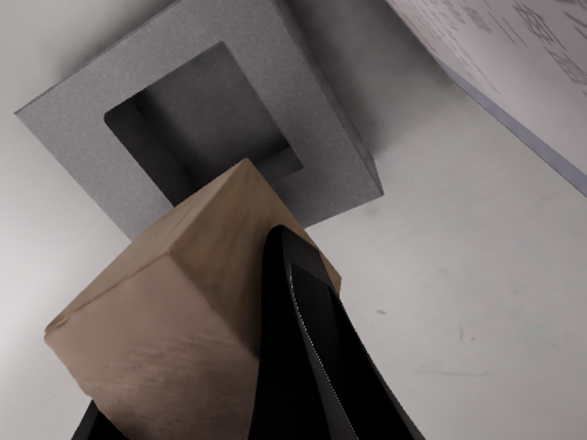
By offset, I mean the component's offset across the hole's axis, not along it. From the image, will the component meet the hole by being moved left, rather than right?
Yes

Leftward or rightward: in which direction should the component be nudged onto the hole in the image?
Leftward

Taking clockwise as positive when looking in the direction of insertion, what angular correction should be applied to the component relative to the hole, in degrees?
9°

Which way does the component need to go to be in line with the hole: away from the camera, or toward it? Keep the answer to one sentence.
It needs to go toward the camera.

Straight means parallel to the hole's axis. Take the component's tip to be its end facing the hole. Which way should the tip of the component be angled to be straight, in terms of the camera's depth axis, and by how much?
Toward the camera, 4°

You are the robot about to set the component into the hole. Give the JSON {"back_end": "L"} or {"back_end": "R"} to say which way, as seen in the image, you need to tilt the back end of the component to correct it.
{"back_end": "R"}

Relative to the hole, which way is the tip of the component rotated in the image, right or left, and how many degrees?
Right, 11 degrees

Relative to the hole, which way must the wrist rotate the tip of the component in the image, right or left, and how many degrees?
Left, 11 degrees
